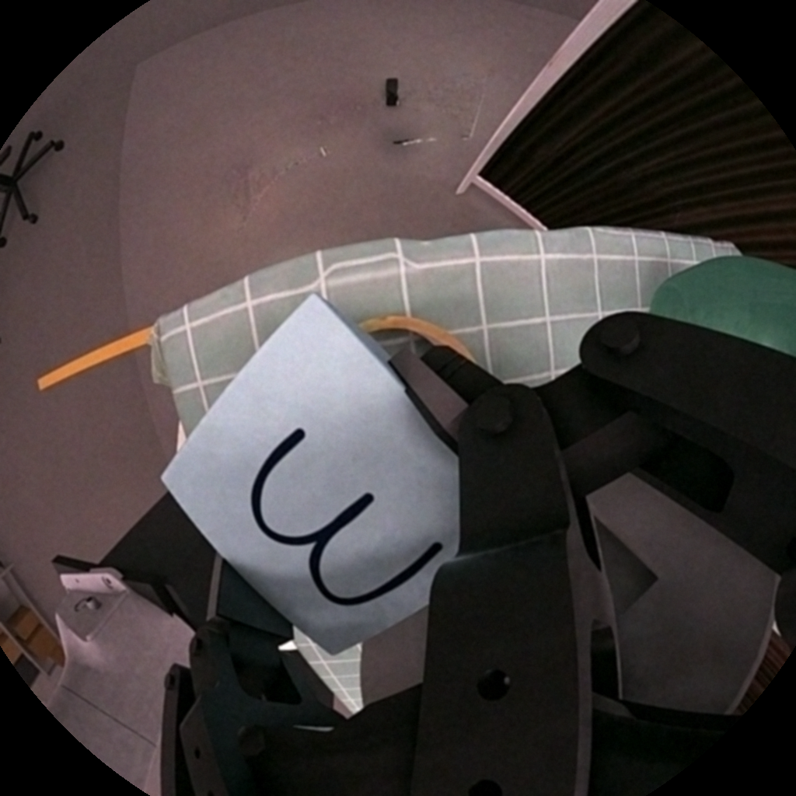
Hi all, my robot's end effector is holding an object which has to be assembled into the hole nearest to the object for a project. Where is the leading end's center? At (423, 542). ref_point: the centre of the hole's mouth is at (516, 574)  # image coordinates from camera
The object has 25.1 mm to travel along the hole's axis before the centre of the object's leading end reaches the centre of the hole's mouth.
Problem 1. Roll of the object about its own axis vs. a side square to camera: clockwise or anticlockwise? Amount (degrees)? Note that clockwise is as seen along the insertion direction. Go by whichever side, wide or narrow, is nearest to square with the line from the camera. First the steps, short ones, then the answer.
Across its leading end, its midline runs from (356, 589) to (499, 480)
Square to the camera, that would run from (353, 606) to (488, 474)
So it's rolled about 20° clockwise
Answer: Clockwise, 20 degrees
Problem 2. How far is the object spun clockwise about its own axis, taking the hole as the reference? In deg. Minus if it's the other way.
-1
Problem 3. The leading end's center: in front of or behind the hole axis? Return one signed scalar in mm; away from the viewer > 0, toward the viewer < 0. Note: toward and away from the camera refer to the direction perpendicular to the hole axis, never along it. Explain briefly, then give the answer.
Leading end at (423, 542), hole at (516, 574)
Gap along the axis ≈ 25.1 mm
Pushed straight in, it lands at (470, 572)
Its miss has a component of 38.5 px away from the viewer
Scale that way ≈ 1.96 px/mm
Offset = 38.5 / 1.96 = 19.6 mm
Answer: 19.6
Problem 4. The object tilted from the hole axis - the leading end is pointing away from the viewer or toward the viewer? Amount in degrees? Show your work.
If it were straight, the object would be seen about 57° from end-on
It's seen about 69° from end-on
Its back end leans 69 - 57 = 12° away from the viewer, so its leading end points toward the viewer
Answer: Toward, 12 degrees
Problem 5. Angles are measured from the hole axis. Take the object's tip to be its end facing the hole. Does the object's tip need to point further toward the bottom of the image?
No
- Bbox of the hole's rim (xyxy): [426, 458, 665, 715]
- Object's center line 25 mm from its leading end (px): (371, 490)
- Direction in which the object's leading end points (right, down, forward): [0.68, 0.73, -0.02]
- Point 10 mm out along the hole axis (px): (499, 562)
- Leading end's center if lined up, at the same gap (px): (468, 542)
